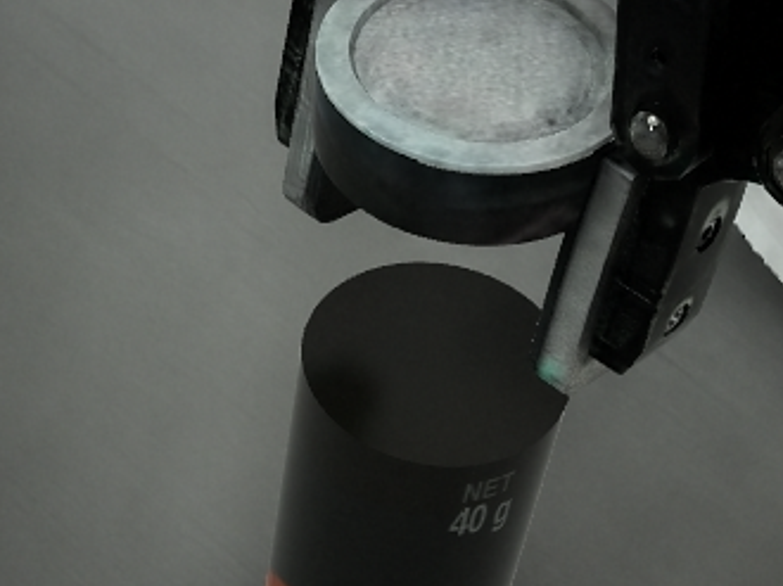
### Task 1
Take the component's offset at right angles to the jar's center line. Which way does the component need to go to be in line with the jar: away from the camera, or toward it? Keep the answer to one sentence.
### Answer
It needs to go away from the camera.
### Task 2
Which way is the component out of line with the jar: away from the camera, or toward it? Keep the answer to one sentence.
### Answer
It is out of line toward the camera.
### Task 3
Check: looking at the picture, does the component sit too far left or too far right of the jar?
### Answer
Too far left
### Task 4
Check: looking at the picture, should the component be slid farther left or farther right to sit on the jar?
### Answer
Farther right
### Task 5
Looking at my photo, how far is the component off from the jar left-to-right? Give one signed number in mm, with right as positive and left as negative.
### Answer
-2.1 mm
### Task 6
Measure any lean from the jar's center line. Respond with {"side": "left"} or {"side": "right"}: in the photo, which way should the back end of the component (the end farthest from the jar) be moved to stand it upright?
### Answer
{"side": "right"}
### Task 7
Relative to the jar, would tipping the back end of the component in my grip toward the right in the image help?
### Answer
Yes
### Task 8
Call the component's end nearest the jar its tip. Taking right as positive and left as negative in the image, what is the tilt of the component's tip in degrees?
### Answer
5°
